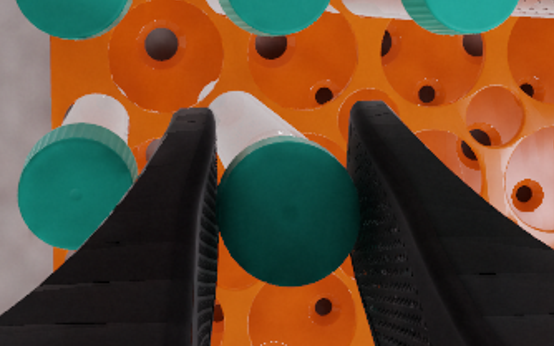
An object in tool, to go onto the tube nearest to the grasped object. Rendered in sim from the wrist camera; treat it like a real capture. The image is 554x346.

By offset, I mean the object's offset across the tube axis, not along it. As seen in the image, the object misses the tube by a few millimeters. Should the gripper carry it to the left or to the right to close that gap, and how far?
To the right, 2.9 mm
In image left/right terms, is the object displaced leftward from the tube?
Yes
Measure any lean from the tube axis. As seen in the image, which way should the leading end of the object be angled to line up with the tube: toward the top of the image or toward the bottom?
top
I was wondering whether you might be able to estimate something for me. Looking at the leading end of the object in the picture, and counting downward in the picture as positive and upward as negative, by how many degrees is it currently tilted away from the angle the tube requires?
+11°
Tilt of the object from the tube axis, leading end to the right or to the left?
right
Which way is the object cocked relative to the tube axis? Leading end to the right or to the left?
right
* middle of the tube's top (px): (279, 174)
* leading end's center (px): (285, 206)
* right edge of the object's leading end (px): (355, 204)
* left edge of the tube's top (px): (233, 176)
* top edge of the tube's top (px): (279, 128)
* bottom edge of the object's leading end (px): (285, 278)
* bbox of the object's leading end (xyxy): [215, 136, 354, 277]
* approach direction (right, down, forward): [-0.14, -0.05, 0.99]
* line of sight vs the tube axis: 17 degrees
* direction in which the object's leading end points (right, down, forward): [0.00, 0.14, 0.99]
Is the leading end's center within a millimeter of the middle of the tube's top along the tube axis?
no
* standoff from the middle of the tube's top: 20.2 mm
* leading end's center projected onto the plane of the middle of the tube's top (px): (263, 174)
